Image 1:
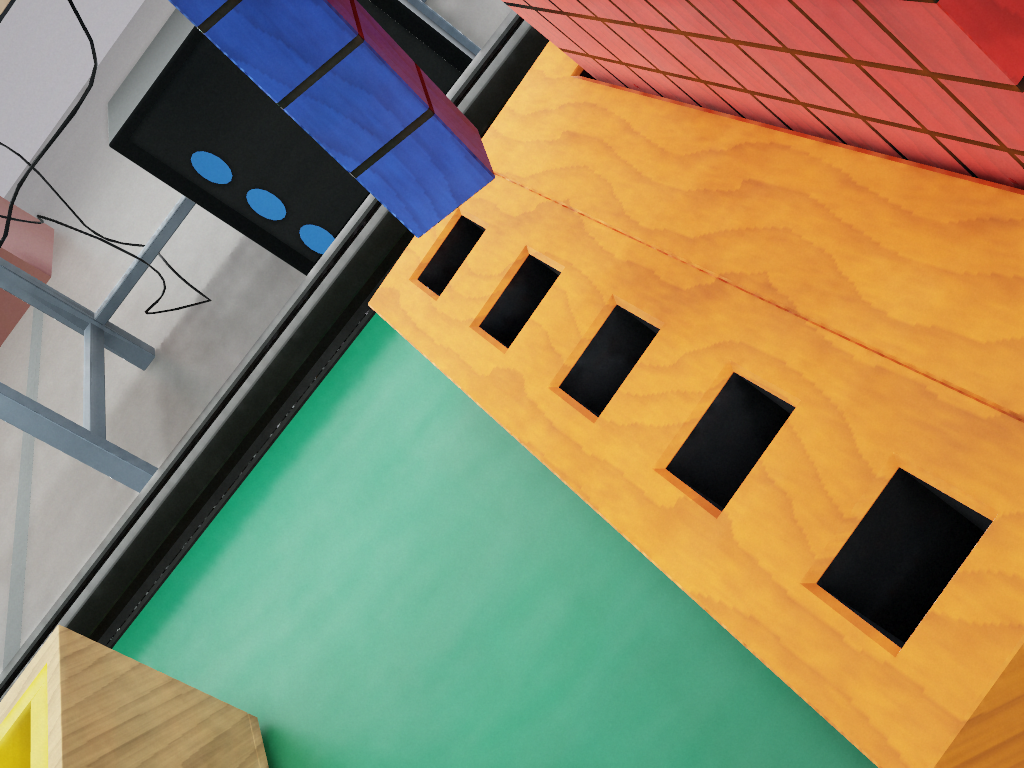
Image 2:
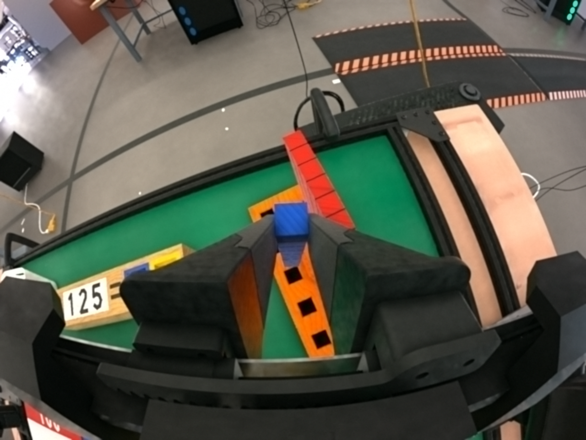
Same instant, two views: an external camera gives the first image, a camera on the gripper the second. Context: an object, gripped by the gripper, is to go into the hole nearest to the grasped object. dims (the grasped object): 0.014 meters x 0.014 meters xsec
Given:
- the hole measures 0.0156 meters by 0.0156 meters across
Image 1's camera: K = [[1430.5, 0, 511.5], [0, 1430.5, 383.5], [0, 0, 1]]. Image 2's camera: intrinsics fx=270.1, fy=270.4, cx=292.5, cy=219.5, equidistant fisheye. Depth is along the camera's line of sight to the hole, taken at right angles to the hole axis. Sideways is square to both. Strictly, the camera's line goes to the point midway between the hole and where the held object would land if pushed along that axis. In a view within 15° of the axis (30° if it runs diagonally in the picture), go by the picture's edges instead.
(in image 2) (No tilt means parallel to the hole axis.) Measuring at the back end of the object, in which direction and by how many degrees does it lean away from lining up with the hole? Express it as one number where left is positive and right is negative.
-10°

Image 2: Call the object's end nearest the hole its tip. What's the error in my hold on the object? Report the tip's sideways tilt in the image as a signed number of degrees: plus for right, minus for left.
-10°

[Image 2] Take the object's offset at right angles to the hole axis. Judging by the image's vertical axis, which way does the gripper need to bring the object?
Down

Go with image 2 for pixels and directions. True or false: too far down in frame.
False

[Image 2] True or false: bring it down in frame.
True

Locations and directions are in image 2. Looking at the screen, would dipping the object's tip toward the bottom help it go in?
Yes

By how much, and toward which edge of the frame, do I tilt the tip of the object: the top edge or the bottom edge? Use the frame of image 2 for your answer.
5° toward the bottom edge

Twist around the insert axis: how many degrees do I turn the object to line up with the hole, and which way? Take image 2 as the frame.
21°, counterclockwise

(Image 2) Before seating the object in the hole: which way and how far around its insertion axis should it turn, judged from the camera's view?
counterclockwise 21°

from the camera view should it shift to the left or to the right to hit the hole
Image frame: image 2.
to the left

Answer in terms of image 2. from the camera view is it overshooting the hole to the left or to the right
to the right

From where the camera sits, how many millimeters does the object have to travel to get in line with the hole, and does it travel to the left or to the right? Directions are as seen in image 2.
4.0 mm, to the left
